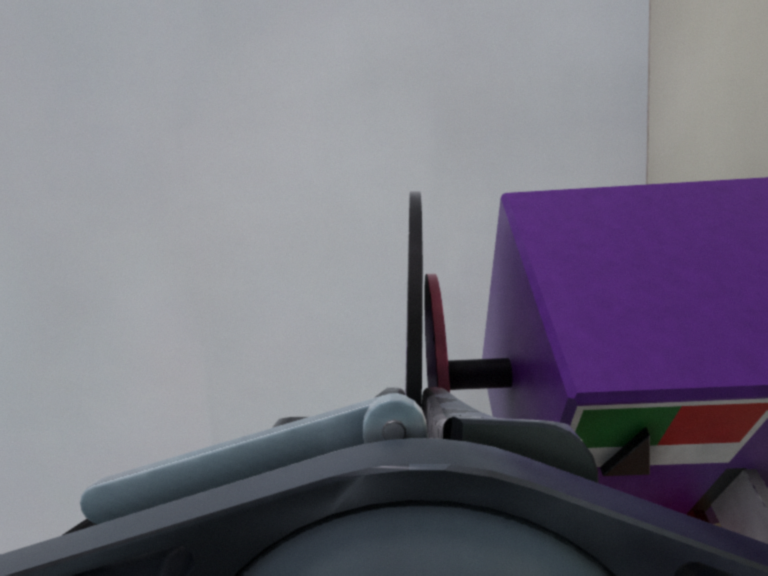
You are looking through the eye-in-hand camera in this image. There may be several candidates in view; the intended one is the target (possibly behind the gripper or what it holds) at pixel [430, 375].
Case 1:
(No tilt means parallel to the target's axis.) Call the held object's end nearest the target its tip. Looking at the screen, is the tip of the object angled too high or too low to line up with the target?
Too low

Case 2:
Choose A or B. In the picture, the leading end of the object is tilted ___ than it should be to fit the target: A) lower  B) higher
A
